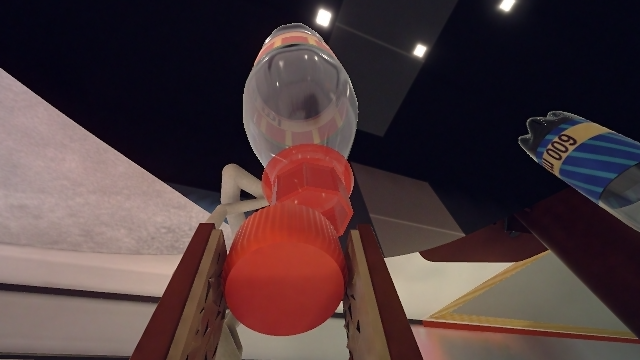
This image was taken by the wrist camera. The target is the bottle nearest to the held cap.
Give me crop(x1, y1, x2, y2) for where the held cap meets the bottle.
crop(210, 150, 420, 360)
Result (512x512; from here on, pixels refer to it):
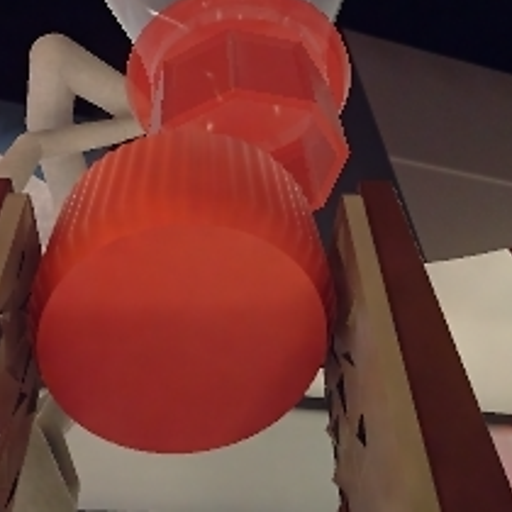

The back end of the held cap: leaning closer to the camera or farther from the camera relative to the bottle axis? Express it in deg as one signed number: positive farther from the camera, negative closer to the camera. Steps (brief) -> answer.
If it were straight, the held cap would be seen about 52° from end-on
It's seen about 35° from end-on
Its back end leans 52 - 35 = 17° closer to the camera, so its leading end points farther from the camera
Answer: -17

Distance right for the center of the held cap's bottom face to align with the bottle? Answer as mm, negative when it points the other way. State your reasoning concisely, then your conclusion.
Leading end at (187, 246), bottle at (248, 168)
Gap along the axis ≈ 6.6 mm
Pushed straight on, it lands at (187, 204)
Its miss has a component of 62.1 px left
Scale that way ≈ 8.08 px/mm
Offset = 62.1 / 8.08 = 7.7 mm
Answer: 7.7

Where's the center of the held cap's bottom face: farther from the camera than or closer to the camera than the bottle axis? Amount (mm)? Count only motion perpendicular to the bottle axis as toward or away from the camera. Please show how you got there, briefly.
Leading end at (187, 246), bottle at (248, 168)
Gap along the axis ≈ 6.6 mm
Pushed straight on, it lands at (187, 204)
Its miss has a component of 32.1 px farther from the camera
Scale that way ≈ 5.62 px/mm
Offset = 32.1 / 5.62 = 5.7 mm
Answer: farther, 5.7 mm

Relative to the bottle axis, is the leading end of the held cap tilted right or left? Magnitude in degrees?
left, 1°
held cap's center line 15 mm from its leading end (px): (185, 339)
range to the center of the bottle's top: 7.8 cm
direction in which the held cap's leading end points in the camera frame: [-0.11, -0.33, 0.94]
